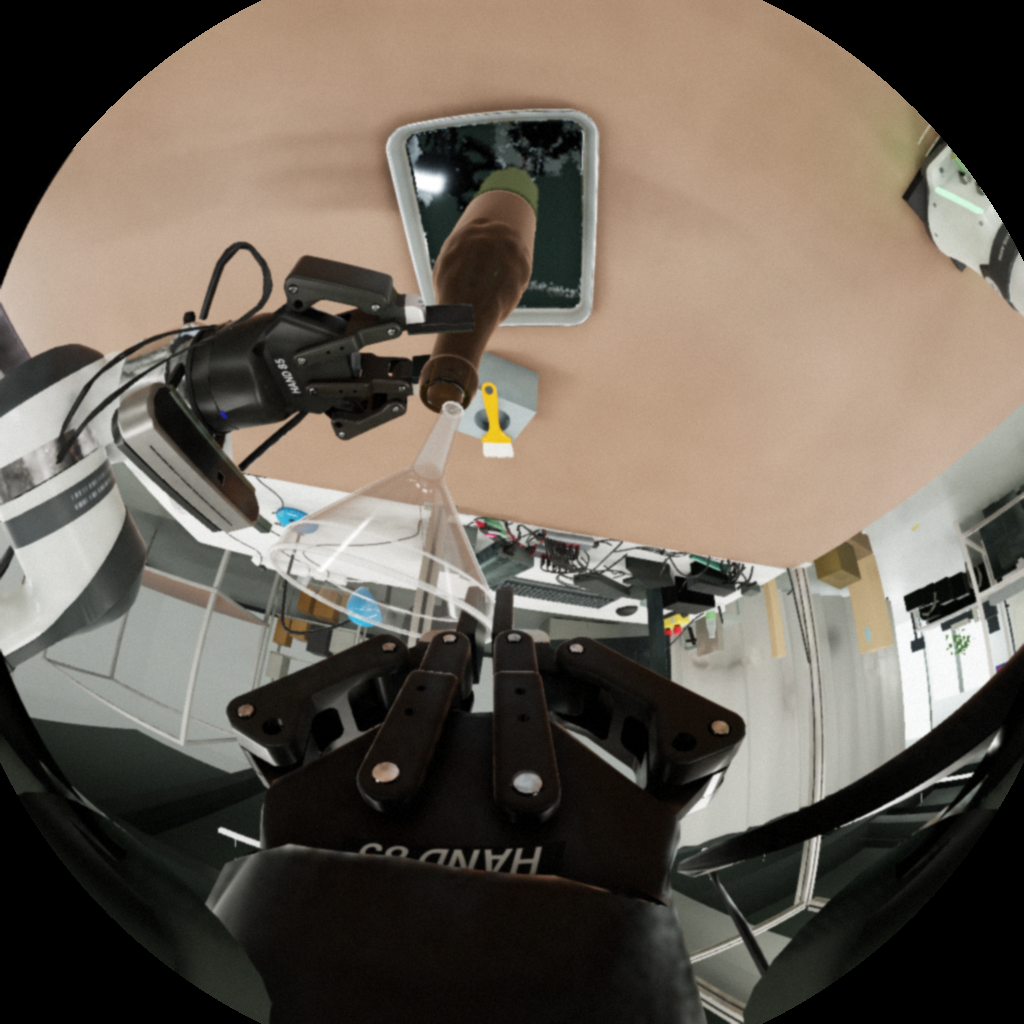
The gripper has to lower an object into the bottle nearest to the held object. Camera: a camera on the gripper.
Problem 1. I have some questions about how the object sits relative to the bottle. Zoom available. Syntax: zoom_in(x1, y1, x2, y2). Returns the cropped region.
zoom_in(400, 370, 500, 470)
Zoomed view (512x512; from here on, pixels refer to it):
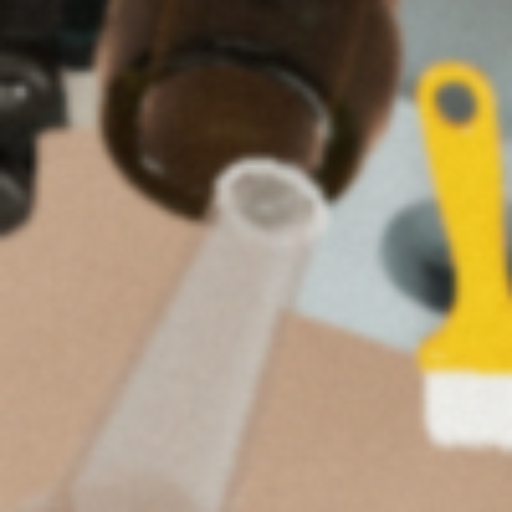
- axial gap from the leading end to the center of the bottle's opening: 4.0 mm
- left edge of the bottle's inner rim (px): (136, 118)
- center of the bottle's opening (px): (228, 140)

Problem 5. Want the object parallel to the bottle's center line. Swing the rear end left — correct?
no

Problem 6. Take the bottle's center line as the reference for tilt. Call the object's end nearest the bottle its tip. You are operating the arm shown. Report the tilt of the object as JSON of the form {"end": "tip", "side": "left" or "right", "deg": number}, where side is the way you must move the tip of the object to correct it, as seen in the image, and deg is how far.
{"end": "tip", "side": "left", "deg": 8}

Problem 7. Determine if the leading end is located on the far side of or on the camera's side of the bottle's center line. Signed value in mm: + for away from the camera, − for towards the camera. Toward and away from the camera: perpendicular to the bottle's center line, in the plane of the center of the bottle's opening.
2.9
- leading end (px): (273, 198)
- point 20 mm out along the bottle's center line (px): (191, 279)
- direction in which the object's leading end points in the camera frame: [0.21, -0.84, 0.51]
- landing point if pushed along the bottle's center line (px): (280, 172)
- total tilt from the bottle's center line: 8°
